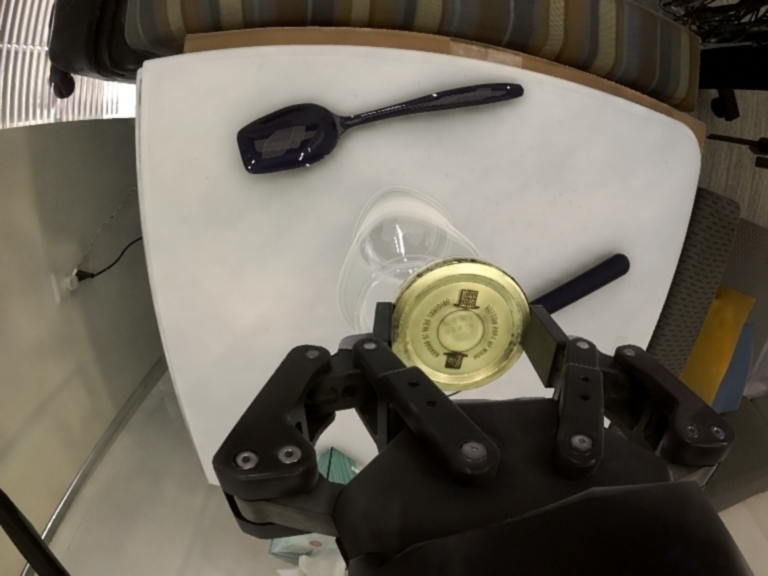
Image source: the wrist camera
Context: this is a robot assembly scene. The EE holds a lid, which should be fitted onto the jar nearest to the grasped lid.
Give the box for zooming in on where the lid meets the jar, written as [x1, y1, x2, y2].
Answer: [310, 140, 670, 500]
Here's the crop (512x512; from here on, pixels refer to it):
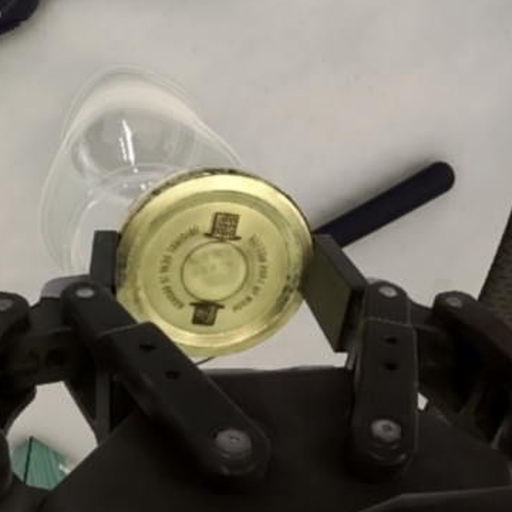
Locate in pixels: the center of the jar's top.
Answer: (151, 262)
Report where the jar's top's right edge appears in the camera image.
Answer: (236, 240)
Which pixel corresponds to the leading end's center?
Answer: (211, 258)
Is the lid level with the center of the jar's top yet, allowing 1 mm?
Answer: No
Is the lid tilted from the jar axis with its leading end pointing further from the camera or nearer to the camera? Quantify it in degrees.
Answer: 3° further
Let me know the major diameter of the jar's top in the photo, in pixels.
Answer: 173
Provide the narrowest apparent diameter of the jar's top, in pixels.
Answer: 149
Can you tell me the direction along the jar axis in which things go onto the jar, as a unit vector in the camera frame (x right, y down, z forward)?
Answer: [0.00, -0.40, 0.91]
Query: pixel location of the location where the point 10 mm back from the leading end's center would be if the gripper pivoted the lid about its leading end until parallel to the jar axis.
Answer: (216, 274)
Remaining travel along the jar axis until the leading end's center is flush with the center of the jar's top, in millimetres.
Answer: 6.6 mm
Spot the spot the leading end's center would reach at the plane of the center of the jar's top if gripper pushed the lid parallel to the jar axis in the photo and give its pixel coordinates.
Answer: (207, 249)
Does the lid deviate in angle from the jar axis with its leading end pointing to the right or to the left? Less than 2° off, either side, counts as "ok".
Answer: ok
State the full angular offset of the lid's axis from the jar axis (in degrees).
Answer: 3
